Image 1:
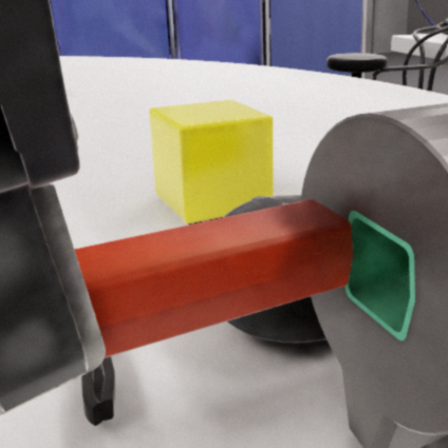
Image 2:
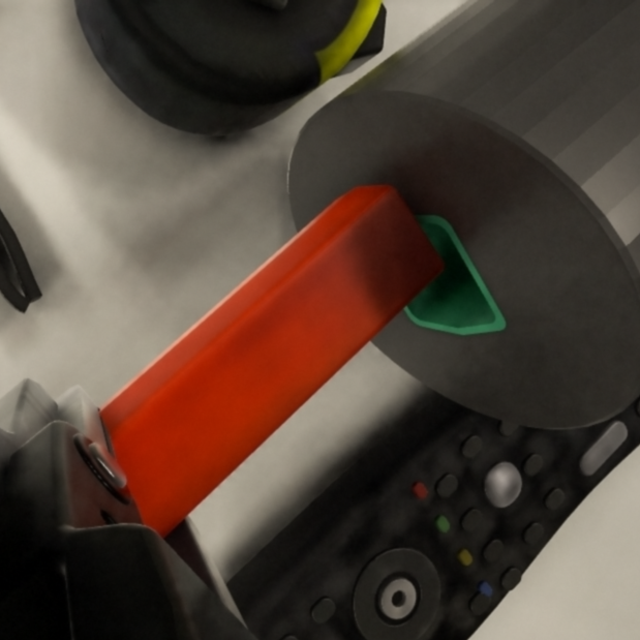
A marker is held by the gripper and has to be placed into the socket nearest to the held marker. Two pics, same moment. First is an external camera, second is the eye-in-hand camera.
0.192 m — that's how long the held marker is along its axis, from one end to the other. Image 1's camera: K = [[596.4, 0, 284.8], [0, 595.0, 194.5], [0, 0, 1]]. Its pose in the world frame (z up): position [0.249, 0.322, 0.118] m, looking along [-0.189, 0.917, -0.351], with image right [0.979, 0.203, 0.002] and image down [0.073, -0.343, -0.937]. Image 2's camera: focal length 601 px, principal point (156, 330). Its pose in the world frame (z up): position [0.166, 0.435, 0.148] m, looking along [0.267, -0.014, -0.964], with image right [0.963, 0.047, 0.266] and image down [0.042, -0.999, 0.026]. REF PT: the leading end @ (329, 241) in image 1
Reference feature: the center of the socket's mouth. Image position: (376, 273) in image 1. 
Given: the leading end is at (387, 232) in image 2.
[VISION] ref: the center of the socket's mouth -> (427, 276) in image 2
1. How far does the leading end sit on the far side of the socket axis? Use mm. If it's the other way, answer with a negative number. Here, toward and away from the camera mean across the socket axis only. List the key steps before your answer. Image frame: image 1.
Image 1: leading end at (329, 241), socket at (376, 273)
Image 2: leading end at (387, 232), socket at (427, 276)
Let g be the gap along the axis, d the offset away from image 1's camera, and s the offset downward in image 1
s ≈ -10.1 mm
In image 1 it looks 8.7 mm out along the axis: 0.84 g + 0.54 d + 0.02 s = 8.7
In image 2 it looks -10.1 mm across the axis (down is positive): -0.99 d + 0.13 s = -10.1
Solving: g = 4.9 mm, d = 8.9 mm
Answer: 8.9

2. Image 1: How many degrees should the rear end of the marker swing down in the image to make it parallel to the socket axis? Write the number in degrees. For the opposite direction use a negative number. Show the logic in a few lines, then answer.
Leading end at (329, 241)
50 mm back along its center line: (125, 292)
If it were straight, that would be at (122, 289)
The difference has a component of 4.6 px down in the image
At about 4.92 px/mm, that's 4.6 / 4.92 = 0.9 mm
Its rear end leans asin(0.9 / 50) = 1° that way, so its leading end points up in the image
Answer: -1

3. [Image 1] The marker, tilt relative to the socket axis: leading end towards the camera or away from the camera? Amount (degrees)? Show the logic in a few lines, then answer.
Leading end at (329, 241)
50 mm back along its center line: (125, 292)
If it were straight, that would be at (122, 289)
The difference has a component of 1.8 px towards the camera
At about 0.88 px/mm, that's 1.8 / 0.88 = 2.0 mm
Its rear end leans asin(2.0 / 50) = 2° that way, so its leading end points away from the camera
Answer: 2° away

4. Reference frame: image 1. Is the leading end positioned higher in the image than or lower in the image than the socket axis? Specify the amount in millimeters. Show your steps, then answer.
Leading end at (329, 241), socket at (376, 273)
Gap along the axis ≈ 4.9 mm
Pushed straight in, it lands at (346, 237)
Its miss has a component of 42.5 px up in the image
Scale that way ≈ 4.22 px/mm
Offset = 42.5 / 4.22 = 10.1 mm
Answer: 10.1 mm higher
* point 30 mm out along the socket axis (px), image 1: (258, 305)
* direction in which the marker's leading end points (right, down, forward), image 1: [0.86, -0.17, 0.48]
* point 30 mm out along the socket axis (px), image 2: (311, 376)
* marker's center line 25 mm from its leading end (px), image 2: (288, 324)
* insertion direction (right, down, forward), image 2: [0.77, -0.61, 0.20]
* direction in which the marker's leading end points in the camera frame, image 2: [0.74, -0.64, 0.19]
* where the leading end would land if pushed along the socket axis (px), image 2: (407, 216)
